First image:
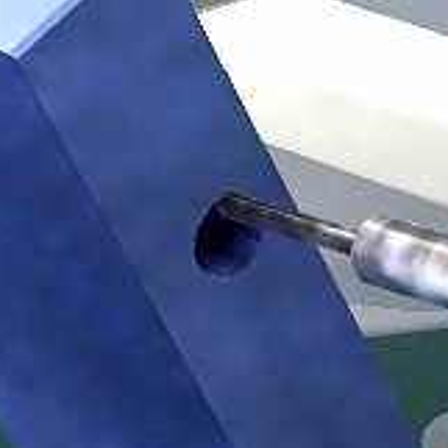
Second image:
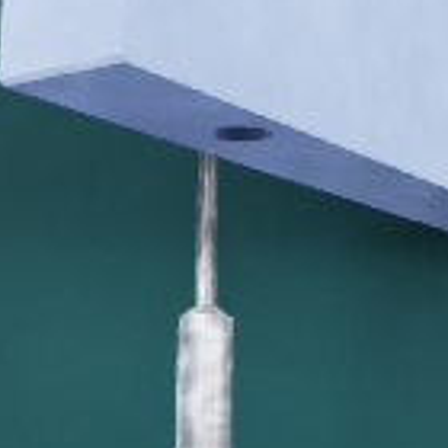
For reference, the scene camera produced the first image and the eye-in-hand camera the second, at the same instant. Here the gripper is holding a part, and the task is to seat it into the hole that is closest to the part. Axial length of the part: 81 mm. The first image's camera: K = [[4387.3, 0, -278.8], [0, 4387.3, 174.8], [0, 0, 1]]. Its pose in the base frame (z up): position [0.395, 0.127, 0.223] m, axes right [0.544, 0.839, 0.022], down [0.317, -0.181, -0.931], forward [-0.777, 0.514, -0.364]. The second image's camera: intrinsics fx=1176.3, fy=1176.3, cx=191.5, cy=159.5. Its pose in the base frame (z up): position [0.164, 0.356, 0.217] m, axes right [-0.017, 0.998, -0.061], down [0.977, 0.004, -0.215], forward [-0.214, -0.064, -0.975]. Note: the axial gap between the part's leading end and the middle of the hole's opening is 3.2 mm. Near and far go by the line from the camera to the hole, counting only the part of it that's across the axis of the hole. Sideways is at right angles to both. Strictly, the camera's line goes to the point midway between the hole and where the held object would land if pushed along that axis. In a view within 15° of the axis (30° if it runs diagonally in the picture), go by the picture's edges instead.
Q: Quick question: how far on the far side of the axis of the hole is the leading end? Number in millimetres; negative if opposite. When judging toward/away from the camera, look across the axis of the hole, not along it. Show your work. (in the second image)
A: The second image: leading end at (208, 151), hole at (240, 134)
The first image: leading end at (225, 203), hole at (229, 236)
Let g be the gap along the axis, d the offset away from the second image's camera, and s the offset to the right in the second image
s ≈ -3.6 mm
In the second image it looks 2.0 mm out along the axis: 0.97 g + 0.24 d = 2.0
In the first image it looks -2.3 mm across the axis (down is positive): 0.87 d - 0.49 s = -2.3
Solving: g = 3.2 mm, d = -4.7 mm
=> -4.7
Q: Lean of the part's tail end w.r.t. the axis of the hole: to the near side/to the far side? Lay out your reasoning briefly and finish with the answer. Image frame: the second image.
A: If it were straight, the part would be seen about 77° from end-on
It's seen about 69° from end-on
Its tail end leans 77 - 69 = 8° to the near side, so its leading end points to the far side
=> Near side
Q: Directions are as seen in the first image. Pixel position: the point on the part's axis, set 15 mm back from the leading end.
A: (344, 239)
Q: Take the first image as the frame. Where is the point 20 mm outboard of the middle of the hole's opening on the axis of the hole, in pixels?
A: (386, 317)
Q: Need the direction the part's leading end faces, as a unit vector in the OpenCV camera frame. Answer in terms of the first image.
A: [-0.54, -0.19, 0.82]
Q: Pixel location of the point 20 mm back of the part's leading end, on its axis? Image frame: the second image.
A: (205, 327)
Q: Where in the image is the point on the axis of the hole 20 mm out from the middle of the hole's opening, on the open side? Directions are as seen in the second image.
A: (238, 306)
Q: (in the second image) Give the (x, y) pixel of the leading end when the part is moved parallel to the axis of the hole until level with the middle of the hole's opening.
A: (208, 124)
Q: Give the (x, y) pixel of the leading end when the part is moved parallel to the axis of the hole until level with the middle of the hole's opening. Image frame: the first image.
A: (201, 191)
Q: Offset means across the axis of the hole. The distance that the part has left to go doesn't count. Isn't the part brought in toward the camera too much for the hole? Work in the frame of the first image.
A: Yes
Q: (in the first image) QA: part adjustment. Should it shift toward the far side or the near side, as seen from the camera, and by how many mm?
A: Far side, 5.4 mm
